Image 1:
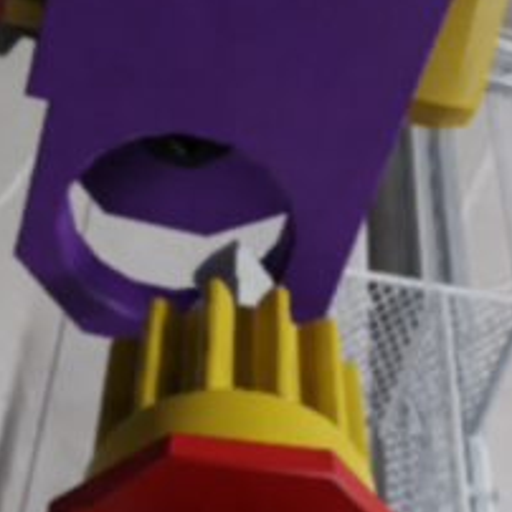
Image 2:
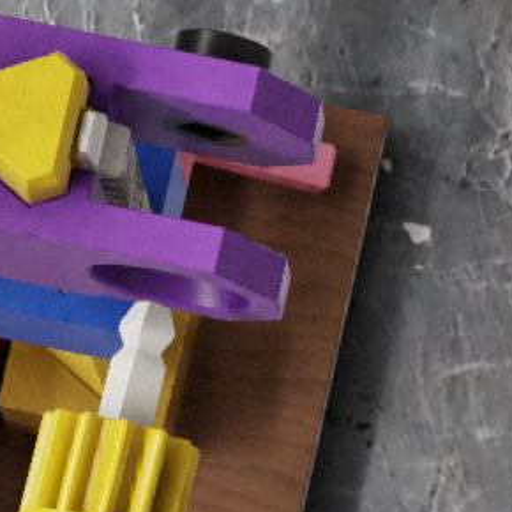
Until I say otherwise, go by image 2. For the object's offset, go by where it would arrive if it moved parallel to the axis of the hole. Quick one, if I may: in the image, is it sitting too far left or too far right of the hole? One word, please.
left
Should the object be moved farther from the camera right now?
Yes
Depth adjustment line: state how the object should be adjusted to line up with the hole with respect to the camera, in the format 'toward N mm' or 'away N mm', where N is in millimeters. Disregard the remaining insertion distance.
away 6.9 mm
